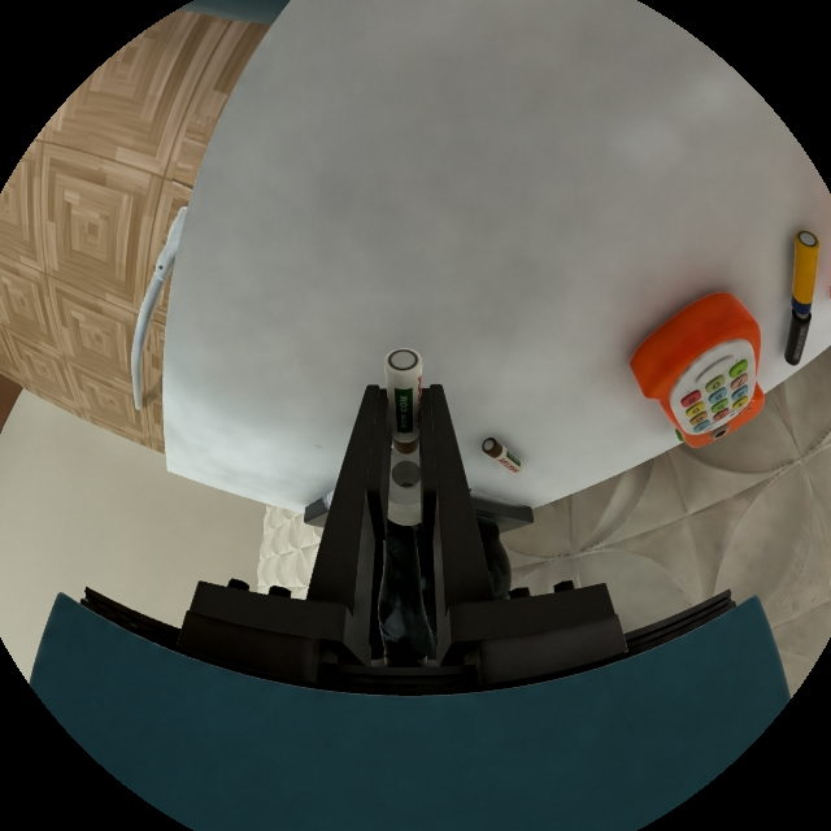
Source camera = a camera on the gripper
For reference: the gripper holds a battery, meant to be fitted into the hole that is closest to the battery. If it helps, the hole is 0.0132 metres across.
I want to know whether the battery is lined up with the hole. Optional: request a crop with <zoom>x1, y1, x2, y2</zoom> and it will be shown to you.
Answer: <zoom>330, 370, 480, 520</zoom>
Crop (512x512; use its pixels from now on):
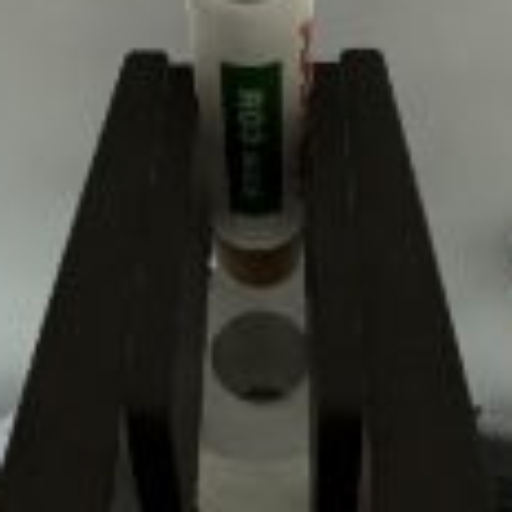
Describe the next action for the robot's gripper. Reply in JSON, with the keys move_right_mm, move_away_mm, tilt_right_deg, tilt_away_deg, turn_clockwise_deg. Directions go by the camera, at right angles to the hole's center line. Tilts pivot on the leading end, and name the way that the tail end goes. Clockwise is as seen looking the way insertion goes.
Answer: {"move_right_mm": -0.1, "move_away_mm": -0.1, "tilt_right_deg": 0, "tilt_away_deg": -1, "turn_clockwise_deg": 0}
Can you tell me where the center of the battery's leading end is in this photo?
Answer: [259, 256]
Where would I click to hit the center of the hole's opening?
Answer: [260, 355]
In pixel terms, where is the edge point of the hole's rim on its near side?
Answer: [262, 403]
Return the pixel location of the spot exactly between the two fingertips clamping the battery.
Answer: [256, 154]
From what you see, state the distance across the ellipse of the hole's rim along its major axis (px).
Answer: 101 px
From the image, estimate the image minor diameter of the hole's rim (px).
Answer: 92 px
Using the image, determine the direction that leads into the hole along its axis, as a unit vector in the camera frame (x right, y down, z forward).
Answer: [-0.01, 0.56, 0.83]
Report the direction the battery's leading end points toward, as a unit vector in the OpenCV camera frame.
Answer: [-0.01, 0.58, 0.81]
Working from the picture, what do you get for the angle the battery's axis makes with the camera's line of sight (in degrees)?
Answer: 30 deg
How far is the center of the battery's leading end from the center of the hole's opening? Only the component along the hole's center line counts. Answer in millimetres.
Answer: 26 mm
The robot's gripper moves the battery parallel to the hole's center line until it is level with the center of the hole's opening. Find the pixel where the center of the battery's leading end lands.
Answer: [262, 355]
